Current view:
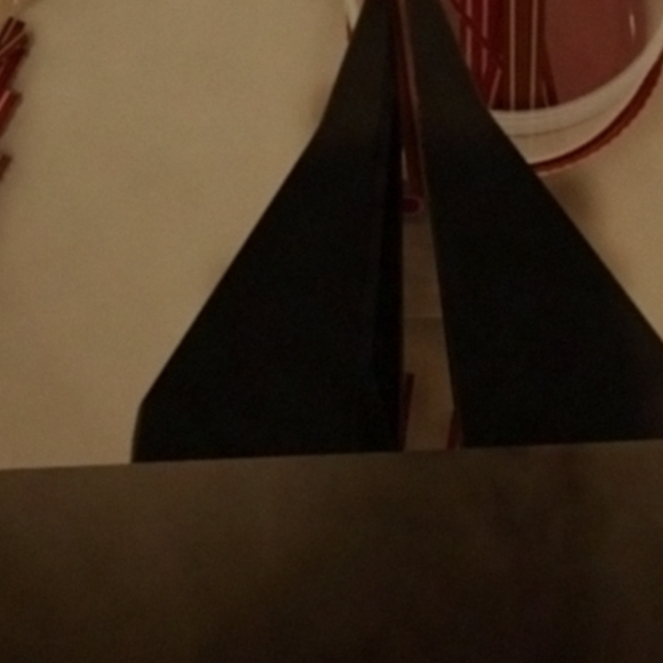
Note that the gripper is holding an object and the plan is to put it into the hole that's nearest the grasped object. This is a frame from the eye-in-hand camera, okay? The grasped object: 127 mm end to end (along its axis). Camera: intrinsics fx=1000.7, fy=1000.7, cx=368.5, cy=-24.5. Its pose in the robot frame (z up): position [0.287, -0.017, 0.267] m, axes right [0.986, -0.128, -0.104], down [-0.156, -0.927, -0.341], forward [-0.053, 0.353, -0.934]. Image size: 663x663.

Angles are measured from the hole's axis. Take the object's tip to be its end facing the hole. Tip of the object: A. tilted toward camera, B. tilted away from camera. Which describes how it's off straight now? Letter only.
A
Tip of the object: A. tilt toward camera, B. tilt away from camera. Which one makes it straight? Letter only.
B
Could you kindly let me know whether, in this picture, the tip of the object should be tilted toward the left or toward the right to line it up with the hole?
The tip should be tilted toward the right.
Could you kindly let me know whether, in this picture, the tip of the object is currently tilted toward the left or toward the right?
The tip is tilted toward the left.
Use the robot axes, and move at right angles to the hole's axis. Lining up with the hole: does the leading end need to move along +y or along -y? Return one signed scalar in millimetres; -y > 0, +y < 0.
-8.4
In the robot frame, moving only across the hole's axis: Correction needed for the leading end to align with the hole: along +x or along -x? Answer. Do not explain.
-x
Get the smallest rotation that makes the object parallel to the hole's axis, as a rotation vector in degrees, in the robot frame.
[4, -1, 0]
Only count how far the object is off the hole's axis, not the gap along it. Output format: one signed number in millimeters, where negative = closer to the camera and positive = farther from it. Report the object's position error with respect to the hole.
-9.4
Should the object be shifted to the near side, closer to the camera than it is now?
No
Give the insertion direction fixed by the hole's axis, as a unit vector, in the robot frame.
[-0.01, -0.32, -0.95]
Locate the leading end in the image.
x=425, y=192
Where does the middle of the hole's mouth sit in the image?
x=401, y=205
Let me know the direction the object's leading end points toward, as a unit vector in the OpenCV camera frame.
[0.11, 0.68, 0.72]
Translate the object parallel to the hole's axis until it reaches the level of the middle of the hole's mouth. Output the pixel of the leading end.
x=435, y=240
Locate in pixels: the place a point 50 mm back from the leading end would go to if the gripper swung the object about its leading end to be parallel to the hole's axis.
x=396, y=42
